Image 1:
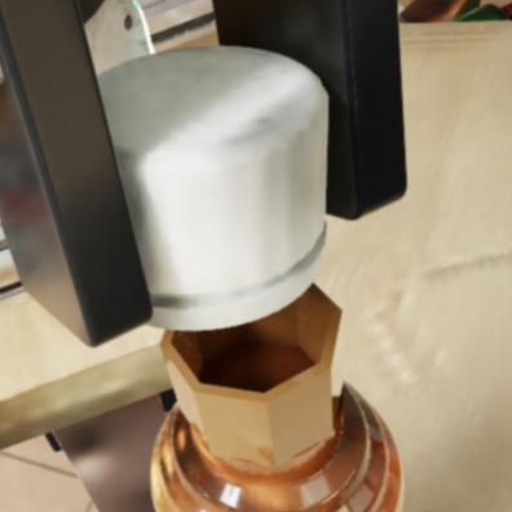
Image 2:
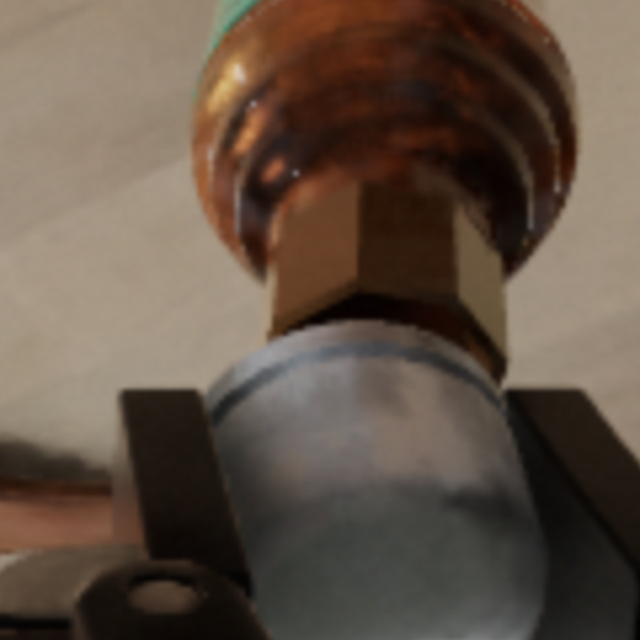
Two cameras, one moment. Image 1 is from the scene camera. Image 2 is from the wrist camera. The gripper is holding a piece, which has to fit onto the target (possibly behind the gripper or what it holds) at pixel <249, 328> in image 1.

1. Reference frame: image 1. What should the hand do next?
Swing the piece's back end 7° to the left and 8° toward the viewer, pivoting on its leading end. Shift the piece 0.5 cm to the right and 0.1 cm toward the viewer. Then push it straight on.
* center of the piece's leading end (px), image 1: (196, 249)
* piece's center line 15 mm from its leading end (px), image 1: (190, 138)
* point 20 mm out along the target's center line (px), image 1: (231, 219)
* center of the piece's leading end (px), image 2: (342, 455)
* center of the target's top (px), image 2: (379, 379)
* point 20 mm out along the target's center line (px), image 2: (377, 522)
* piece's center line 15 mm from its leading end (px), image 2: (370, 569)
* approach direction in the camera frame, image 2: [0.16, -0.63, 0.76]
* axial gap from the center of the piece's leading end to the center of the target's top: 1.5 cm
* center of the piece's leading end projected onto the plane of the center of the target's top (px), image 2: (346, 349)
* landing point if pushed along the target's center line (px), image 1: (213, 327)

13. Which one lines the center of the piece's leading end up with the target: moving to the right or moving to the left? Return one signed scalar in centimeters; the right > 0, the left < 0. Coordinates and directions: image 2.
0.3

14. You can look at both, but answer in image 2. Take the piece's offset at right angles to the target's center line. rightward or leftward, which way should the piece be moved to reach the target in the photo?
rightward
